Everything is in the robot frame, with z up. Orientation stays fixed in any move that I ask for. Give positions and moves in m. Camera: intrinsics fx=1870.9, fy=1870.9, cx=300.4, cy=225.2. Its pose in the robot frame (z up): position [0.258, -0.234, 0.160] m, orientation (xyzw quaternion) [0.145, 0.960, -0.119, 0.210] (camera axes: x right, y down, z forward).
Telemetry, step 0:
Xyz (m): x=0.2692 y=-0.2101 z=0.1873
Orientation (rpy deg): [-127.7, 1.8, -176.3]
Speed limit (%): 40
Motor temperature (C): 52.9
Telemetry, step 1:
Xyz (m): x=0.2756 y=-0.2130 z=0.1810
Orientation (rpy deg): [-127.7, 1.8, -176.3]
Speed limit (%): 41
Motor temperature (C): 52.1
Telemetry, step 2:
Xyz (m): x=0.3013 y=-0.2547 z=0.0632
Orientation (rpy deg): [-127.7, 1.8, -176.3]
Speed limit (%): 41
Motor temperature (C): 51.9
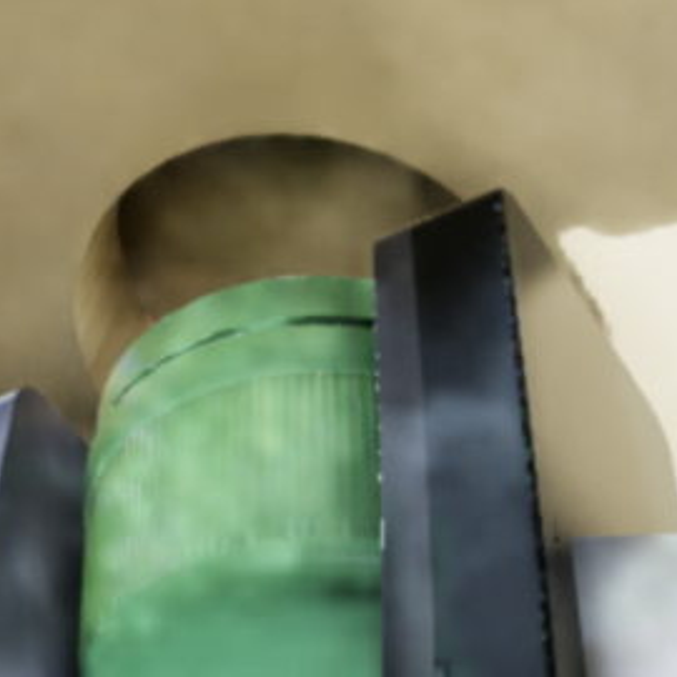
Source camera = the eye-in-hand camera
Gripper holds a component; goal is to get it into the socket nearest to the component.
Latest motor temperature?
51.9 C
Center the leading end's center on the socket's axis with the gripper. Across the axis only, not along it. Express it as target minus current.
x=0.0015 y=-0.0009 z=0.0008
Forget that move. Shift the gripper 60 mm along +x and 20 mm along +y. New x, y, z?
x=0.3613 y=-0.2347 z=0.0632
